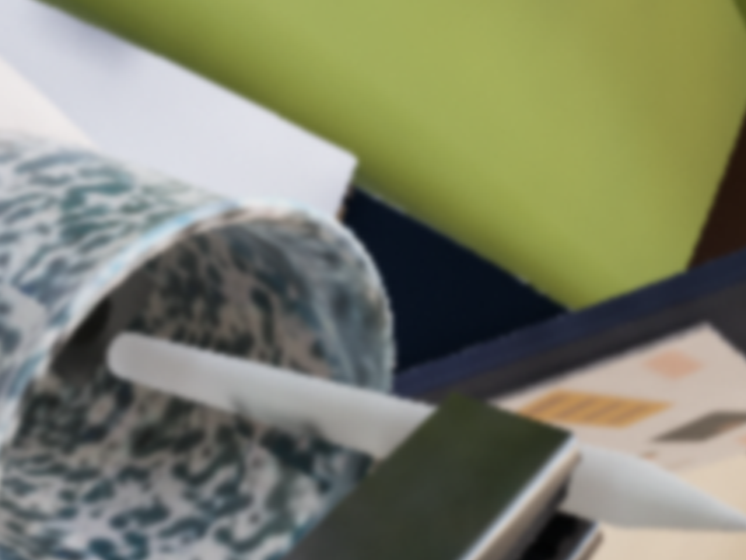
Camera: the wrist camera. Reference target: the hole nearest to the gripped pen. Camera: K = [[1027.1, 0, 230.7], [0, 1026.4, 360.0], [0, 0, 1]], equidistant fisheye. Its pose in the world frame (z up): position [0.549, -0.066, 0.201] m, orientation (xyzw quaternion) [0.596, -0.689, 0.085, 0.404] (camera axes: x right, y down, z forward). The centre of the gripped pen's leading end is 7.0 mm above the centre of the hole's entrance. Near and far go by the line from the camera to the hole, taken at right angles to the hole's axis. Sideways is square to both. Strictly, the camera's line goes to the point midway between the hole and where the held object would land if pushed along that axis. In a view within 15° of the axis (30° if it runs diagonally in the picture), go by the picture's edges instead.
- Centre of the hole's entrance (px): (83, 315)
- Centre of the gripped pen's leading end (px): (121, 353)
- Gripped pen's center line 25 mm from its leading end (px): (197, 374)
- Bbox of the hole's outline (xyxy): [54, 283, 110, 346]
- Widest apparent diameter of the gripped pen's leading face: 41 px
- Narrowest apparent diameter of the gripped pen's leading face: 33 px
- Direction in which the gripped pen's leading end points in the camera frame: [-0.64, -0.16, 0.75]
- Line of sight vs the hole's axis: 40°
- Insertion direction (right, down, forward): [-0.66, -0.36, 0.66]
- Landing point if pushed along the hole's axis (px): (101, 341)

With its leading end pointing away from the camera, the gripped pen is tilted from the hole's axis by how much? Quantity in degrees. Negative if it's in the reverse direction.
9

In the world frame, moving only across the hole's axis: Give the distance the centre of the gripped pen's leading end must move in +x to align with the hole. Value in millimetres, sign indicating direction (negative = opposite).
7

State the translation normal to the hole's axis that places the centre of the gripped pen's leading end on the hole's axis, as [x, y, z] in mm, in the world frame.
[7.1, 4.3, 0.0]

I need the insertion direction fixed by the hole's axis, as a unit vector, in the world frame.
[0.00, 0.00, -1.00]

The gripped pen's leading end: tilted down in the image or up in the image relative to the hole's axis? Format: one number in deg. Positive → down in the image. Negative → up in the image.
9

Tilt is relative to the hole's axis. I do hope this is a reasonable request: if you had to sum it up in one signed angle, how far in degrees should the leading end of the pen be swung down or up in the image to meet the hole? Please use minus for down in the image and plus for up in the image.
+9°

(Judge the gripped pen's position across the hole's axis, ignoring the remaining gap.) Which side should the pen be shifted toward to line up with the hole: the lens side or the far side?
the lens side

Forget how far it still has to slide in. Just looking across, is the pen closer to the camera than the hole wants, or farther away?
farther away
